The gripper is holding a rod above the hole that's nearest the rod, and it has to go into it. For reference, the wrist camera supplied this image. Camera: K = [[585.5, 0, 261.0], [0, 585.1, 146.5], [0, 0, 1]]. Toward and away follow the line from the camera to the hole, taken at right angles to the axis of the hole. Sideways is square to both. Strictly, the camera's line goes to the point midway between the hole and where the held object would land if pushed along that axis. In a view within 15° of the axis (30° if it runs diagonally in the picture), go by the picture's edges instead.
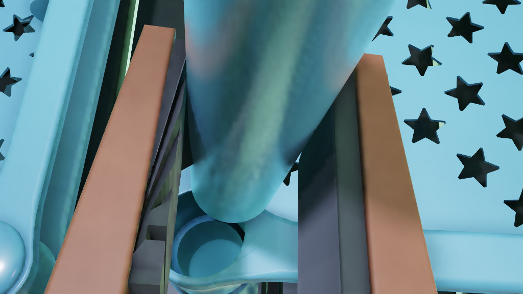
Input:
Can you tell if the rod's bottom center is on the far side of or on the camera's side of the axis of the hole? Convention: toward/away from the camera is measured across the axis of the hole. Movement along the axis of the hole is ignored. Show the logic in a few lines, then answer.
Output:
Bottom at (232, 183), hole at (199, 231)
Gap along the axis ≈ 5.3 mm
Pushed straight in, it lands at (234, 192)
Its miss has a component of 23.4 px away from the camera
Scale that way ≈ 4.34 px/mm
Offset = 23.4 / 4.34 = 5.4 mm
Final answer: Far side
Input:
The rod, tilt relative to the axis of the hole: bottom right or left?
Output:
Left
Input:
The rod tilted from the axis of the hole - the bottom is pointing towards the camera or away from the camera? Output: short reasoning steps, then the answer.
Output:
Bottom at (232, 183)
50 mm back along its center line: (260, 81)
If it were straight, that would be at (195, 49)
The difference has a component of 48.7 px towards the camera
At about 6.38 px/mm, that's 48.7 / 6.38 = 7.6 mm
Its tail end leans asin(7.6 / 50) = 9° that way, so its bottom points away from the camera
Final answer: Away
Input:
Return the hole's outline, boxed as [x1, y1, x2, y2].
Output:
[154, 189, 244, 276]
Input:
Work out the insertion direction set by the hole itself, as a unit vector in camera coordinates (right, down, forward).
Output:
[0.06, 0.42, 0.91]
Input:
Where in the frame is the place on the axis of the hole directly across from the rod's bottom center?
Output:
(195, 224)
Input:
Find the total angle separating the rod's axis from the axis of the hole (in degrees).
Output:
11 degrees
